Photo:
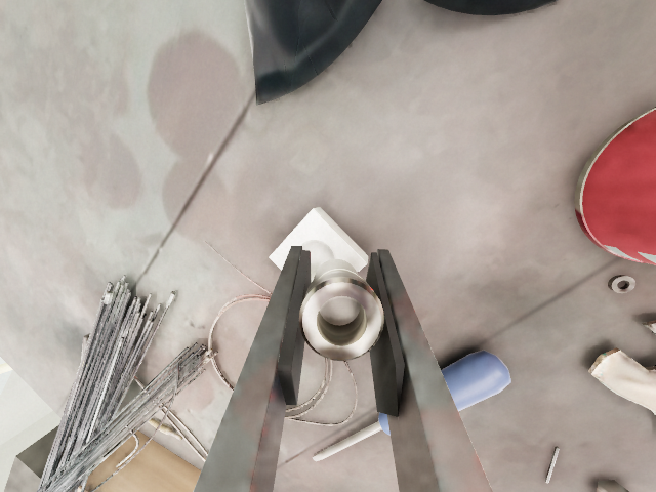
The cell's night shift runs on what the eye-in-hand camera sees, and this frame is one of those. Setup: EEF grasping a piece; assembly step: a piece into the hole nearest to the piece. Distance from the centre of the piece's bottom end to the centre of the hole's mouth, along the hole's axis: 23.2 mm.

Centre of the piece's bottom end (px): x=336, y=281
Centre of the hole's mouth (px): x=314, y=259
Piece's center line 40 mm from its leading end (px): x=342, y=314
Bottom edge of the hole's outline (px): x=315, y=278
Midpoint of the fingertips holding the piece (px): x=337, y=272
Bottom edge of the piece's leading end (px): x=336, y=302
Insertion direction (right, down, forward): [0.22, -0.22, 0.95]
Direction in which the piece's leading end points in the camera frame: [0.00, -0.05, 1.00]
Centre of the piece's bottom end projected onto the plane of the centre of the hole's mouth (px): x=343, y=265

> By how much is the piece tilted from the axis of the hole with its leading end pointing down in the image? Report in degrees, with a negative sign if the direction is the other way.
10

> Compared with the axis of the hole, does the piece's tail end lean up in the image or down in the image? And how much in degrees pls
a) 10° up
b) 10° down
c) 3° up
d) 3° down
a

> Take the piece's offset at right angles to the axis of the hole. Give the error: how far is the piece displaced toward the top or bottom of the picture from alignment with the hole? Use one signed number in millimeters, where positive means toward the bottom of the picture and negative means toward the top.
+3 mm

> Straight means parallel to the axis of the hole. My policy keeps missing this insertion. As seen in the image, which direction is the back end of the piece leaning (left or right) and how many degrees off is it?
Right, 12 degrees

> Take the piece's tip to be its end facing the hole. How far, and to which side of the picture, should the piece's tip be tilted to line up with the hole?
12° to the right
